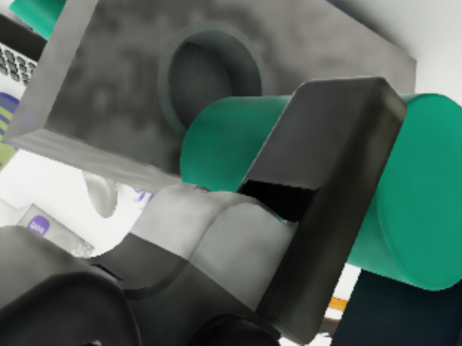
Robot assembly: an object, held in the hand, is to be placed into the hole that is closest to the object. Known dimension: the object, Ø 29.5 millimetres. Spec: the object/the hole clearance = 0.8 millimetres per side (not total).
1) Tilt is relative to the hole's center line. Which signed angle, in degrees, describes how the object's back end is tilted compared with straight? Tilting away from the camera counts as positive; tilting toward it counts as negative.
-3°
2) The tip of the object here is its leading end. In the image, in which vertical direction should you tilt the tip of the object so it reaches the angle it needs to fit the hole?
Down
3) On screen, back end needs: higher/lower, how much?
Higher, 7°
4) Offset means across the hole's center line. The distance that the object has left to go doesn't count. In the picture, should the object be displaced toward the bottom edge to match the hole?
No
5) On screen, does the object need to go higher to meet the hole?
Yes
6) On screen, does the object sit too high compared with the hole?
No
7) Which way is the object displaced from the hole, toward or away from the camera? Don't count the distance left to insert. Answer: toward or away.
toward
